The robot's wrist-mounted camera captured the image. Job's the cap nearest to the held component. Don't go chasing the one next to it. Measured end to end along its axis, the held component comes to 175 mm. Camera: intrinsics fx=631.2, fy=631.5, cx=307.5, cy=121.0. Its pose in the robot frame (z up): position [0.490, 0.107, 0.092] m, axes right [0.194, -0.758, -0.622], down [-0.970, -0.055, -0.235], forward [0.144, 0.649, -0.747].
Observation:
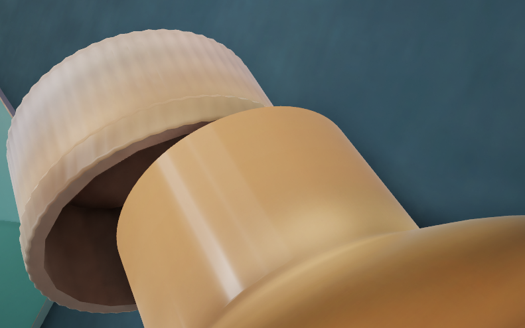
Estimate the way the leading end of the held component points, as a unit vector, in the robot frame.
[0.59, 0.80, -0.07]

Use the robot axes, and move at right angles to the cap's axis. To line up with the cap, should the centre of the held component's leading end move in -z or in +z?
+z

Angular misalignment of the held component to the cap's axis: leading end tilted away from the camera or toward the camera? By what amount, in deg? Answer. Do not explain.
Away, 5.8 deg

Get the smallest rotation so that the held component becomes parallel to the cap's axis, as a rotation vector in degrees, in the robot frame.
[3, -3, -4]

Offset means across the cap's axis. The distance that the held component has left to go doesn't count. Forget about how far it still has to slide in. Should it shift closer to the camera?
No

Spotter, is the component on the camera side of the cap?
Yes

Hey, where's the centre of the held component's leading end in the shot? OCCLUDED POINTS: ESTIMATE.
(243, 207)

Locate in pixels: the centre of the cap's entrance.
(182, 225)

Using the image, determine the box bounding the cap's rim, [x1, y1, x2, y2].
[44, 130, 299, 305]

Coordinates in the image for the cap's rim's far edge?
(212, 279)

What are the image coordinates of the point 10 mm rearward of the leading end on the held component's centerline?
(273, 262)

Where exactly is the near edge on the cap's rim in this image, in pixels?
(139, 149)

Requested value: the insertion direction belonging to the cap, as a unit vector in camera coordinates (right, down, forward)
[-0.45, -0.67, 0.59]

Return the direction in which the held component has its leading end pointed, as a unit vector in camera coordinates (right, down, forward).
[-0.45, -0.60, 0.66]

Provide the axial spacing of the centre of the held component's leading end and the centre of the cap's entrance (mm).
4.1 mm

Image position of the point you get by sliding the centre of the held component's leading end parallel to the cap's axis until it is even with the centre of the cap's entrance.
(231, 185)
